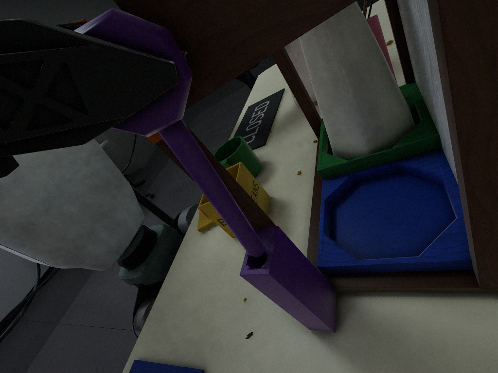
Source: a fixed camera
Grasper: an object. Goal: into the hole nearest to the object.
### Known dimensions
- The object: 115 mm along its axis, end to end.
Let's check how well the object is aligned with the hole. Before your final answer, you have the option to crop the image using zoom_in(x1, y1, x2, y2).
zoom_in(220, 200, 320, 300)
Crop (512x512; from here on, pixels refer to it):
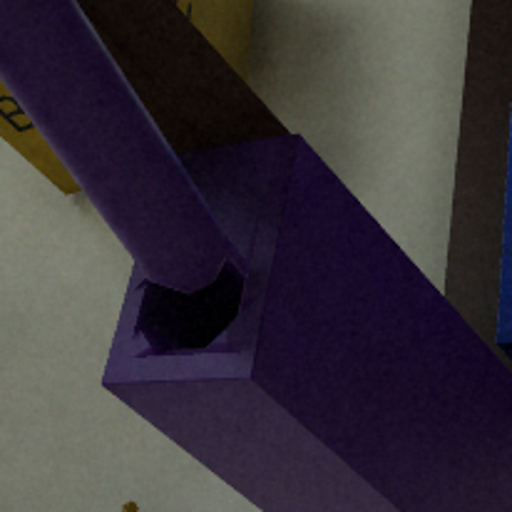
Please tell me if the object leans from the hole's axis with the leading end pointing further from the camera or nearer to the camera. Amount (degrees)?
6 degrees further
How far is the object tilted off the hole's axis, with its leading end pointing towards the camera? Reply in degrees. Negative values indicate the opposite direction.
-6
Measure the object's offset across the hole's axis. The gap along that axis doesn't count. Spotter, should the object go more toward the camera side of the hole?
No
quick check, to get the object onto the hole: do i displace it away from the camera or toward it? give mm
away from the camera, 2 mm
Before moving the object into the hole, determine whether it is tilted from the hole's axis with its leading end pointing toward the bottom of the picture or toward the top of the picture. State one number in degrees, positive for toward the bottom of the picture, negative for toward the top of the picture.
8
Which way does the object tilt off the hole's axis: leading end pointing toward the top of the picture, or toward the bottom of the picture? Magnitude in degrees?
8 degrees down
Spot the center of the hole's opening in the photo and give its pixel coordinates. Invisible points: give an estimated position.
(192, 295)
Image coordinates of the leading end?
(194, 265)
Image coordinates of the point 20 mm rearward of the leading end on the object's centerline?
(115, 151)
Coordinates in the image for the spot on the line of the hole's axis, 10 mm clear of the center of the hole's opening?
(141, 249)
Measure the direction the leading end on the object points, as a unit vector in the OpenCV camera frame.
[0.41, 0.71, 0.57]
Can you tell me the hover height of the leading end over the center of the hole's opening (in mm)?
5
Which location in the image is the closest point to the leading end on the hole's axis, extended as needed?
(168, 273)
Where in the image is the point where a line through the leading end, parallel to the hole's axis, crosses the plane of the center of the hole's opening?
(218, 287)
